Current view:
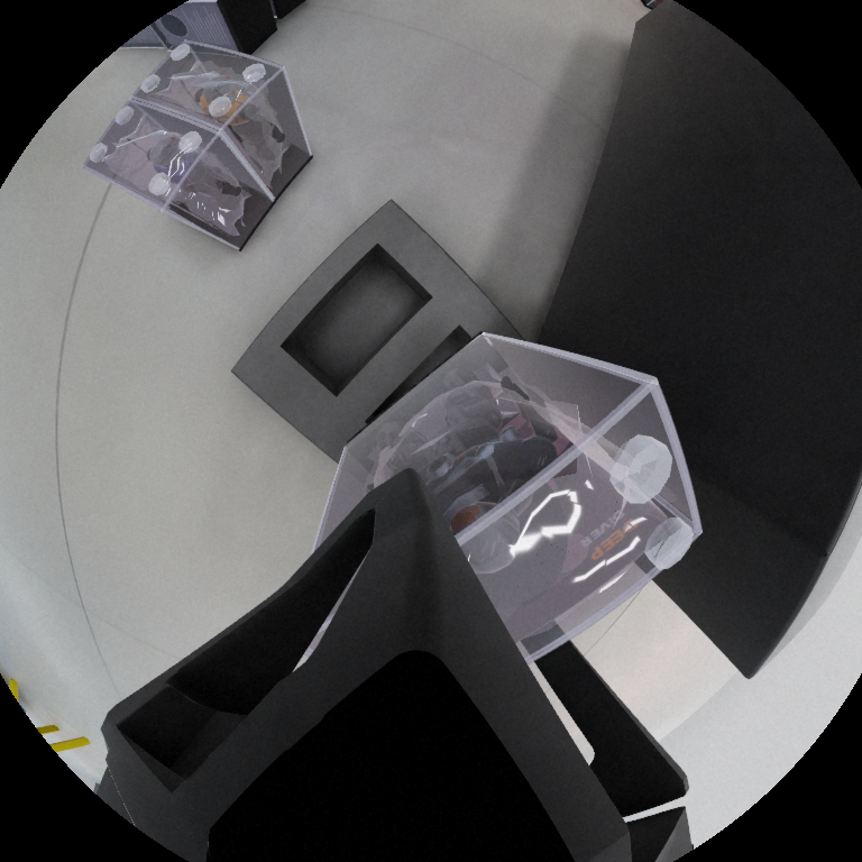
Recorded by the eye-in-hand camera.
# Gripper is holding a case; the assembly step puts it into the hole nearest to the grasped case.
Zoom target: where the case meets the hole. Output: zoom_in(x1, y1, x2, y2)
zoom_in(230, 210, 690, 670)
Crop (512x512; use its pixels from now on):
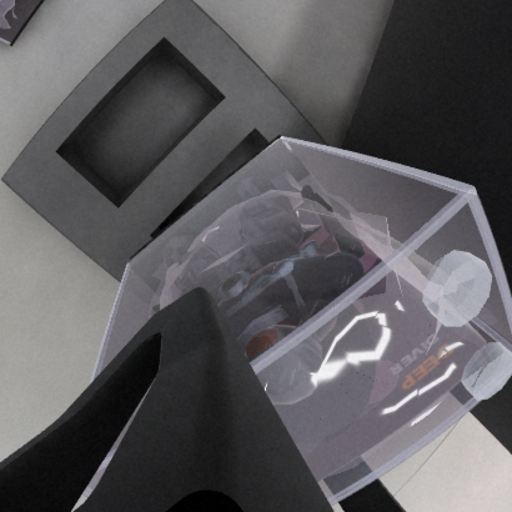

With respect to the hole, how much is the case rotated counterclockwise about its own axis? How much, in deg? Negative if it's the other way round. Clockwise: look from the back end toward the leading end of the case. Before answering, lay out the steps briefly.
Across its leading end, its midline runs from (162, 294) to (309, 176)
Matched to the hole, that would run from (169, 300) to (303, 169)
So it's rolled about 6° clockwise
So: -6

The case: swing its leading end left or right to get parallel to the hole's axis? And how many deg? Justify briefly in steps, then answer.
Leading end at (234, 236)
50 mm back along its center line: (255, 285)
If it were straight, that would be at (267, 282)
The difference has a component of 11.1 px left
At about 3.04 px/mm, that's 11.1 / 3.04 = 3.7 mm
Its back end leans asin(3.7 / 50) = 4° that way, so its leading end points right
So: left, 4 degrees

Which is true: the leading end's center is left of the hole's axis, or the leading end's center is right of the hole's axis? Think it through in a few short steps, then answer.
Leading end at (234, 236), hole at (231, 209)
Gap along the axis ≈ 57.8 mm
Pushed straight in, it lands at (213, 208)
Its miss has a component of 17.2 px left
Scale that way ≈ 1.68 px/mm
Offset = 17.2 / 1.68 = 10.2 mm
So: left

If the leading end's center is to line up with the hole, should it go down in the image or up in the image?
down
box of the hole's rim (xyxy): [149, 127, 308, 286]
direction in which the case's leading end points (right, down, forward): [-0.11, -0.33, 0.94]
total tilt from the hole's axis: 4 degrees
